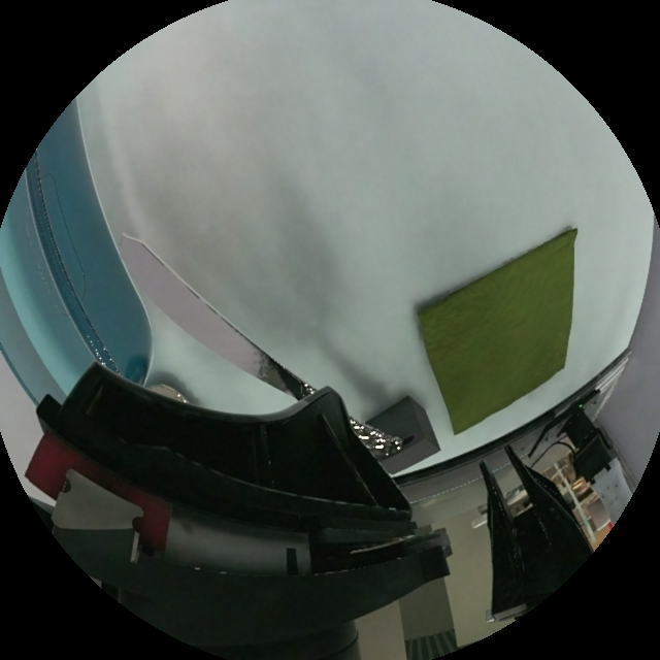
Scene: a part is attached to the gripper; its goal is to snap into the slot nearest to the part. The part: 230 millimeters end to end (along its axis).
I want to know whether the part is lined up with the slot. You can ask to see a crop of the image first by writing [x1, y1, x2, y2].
[340, 400, 450, 510]
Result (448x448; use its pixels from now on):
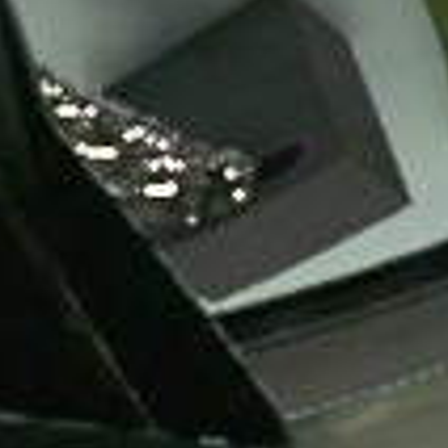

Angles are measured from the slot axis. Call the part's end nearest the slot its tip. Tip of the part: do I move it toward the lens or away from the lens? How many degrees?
Toward the lens, 4°

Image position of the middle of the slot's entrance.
(250, 179)

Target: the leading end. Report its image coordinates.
(229, 208)

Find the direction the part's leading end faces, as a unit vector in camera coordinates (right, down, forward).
[0.66, 0.61, 0.44]

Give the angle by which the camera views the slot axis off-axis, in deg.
37 degrees

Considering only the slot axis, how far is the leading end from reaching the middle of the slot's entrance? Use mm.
0.8 mm

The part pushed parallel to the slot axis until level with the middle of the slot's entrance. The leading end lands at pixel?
(231, 209)

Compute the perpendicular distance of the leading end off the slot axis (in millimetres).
7.5 mm
